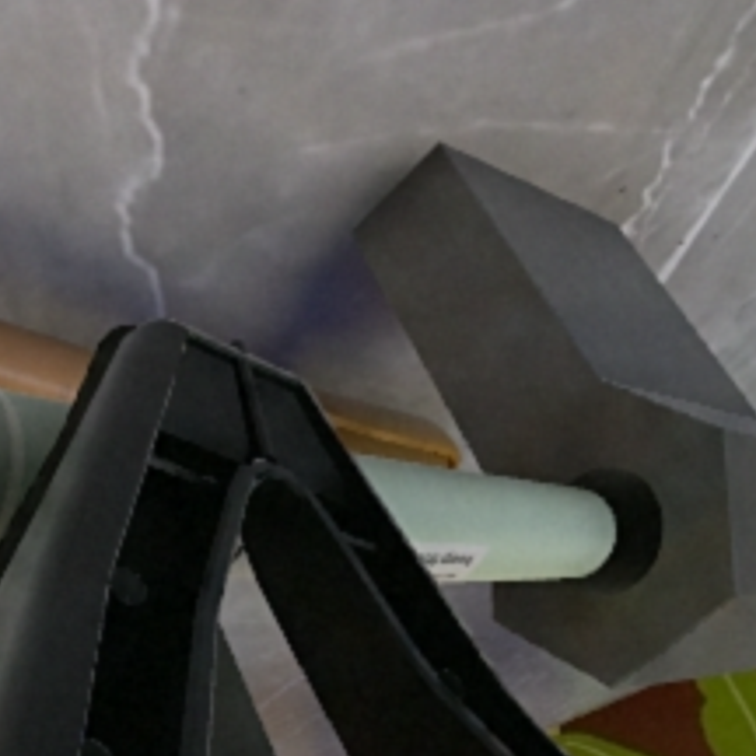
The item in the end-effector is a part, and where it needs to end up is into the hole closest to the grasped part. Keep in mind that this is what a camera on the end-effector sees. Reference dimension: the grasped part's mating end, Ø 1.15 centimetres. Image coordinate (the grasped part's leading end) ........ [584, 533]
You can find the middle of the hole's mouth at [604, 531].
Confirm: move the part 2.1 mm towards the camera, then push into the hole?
Not yet. Tilt the part's tail end 3 degrees towards the camera, pivoting on its leading end. Then make that move, and slide it straight in.
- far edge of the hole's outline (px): [548, 527]
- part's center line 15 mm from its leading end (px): [503, 529]
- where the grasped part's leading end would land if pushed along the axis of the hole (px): [587, 533]
